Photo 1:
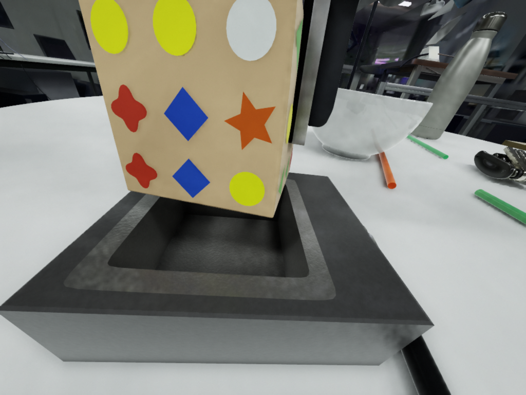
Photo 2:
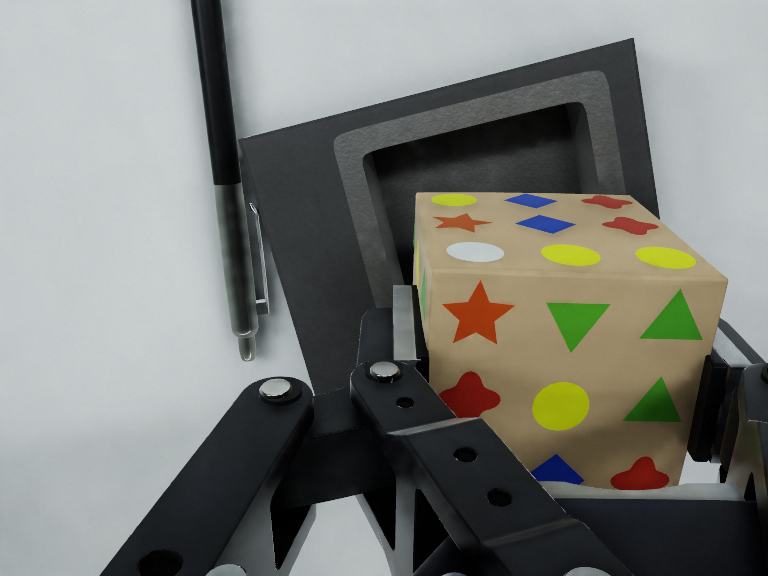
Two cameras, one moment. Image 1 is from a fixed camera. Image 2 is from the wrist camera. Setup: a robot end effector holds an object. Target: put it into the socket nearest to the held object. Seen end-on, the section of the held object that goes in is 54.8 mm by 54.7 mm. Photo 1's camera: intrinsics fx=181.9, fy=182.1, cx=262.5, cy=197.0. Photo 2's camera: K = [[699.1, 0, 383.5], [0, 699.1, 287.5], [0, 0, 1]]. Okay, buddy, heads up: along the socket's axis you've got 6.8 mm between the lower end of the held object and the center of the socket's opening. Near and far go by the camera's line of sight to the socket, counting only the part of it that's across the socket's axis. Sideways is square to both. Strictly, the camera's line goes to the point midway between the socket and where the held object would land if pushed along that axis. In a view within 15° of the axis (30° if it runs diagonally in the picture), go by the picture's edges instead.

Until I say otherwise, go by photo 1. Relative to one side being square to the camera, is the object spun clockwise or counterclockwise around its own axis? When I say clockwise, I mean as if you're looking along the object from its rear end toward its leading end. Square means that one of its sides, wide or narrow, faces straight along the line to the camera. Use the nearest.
clockwise
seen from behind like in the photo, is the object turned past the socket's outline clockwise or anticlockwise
clockwise
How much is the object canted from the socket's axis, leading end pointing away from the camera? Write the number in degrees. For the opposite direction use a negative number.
-8
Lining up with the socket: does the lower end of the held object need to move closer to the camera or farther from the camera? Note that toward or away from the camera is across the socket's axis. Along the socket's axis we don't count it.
closer
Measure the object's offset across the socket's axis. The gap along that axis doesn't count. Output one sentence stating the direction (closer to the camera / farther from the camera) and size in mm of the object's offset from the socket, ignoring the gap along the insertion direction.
The object is 14.4 mm farther from the camera.
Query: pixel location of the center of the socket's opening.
(226, 210)
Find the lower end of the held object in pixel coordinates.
(226, 180)
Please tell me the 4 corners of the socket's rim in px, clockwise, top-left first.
(179, 173), (286, 183), (311, 278), (101, 267)
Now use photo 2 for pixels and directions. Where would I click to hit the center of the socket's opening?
(492, 235)
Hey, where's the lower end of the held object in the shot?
(514, 289)
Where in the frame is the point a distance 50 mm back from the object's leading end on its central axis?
(555, 390)
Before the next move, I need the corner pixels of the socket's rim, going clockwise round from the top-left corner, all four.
(359, 153), (584, 97), (620, 313), (411, 356)
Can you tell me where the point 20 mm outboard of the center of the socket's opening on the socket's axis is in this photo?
(499, 252)
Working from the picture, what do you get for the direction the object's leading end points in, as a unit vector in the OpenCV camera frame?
[0.01, -0.40, 0.92]
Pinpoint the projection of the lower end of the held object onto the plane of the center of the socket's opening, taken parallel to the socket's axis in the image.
(511, 282)
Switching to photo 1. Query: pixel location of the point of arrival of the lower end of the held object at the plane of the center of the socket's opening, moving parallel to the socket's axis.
(226, 192)
